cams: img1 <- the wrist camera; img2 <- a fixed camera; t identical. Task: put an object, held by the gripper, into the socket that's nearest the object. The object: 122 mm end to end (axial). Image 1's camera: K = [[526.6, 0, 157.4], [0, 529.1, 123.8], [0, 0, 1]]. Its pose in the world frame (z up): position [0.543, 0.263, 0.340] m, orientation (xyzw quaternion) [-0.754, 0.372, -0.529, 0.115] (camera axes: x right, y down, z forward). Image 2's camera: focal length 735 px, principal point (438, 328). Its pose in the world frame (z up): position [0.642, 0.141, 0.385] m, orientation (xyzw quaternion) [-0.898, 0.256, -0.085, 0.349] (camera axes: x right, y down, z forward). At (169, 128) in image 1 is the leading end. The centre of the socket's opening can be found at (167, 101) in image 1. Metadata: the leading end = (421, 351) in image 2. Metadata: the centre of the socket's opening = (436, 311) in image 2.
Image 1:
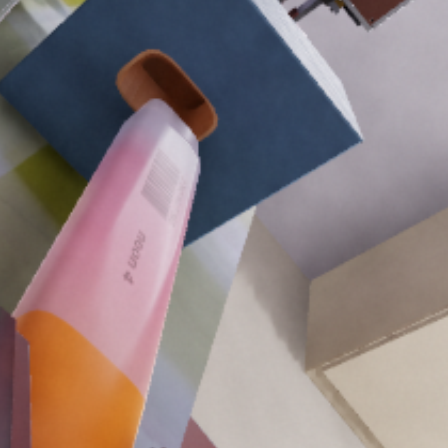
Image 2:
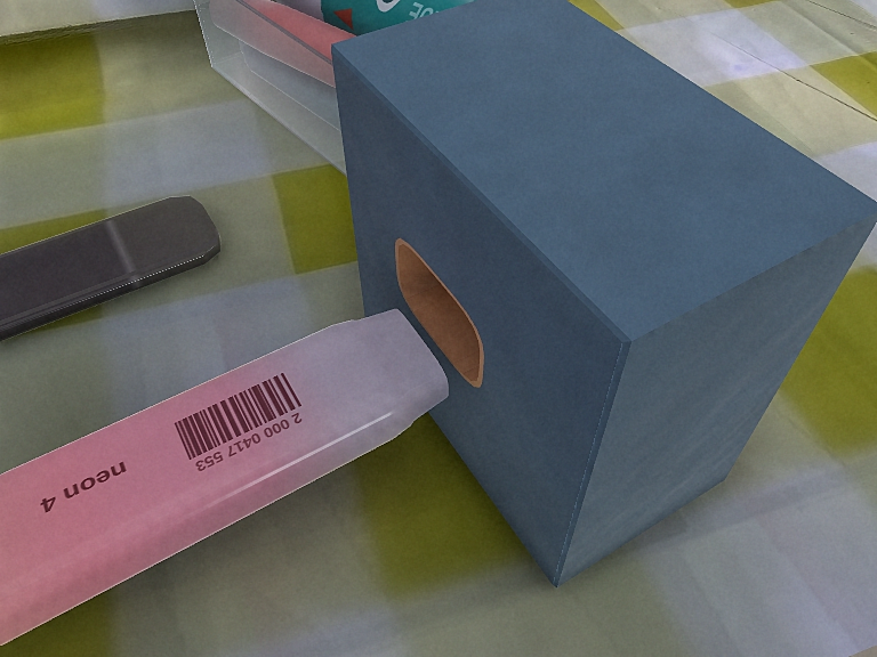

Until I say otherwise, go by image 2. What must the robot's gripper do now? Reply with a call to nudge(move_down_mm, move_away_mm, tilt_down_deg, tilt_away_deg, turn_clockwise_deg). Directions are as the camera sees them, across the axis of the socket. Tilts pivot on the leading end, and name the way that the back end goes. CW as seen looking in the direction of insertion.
nudge(-5.9, 1.2, -1, -2, 0)
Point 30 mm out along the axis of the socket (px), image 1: (150, 147)
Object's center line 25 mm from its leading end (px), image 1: (152, 171)
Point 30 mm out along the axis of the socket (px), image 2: (300, 374)
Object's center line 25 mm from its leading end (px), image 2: (304, 408)
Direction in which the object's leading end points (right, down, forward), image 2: [0.86, -0.41, 0.30]
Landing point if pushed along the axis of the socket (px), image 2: (450, 337)
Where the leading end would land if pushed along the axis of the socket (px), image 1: (172, 118)
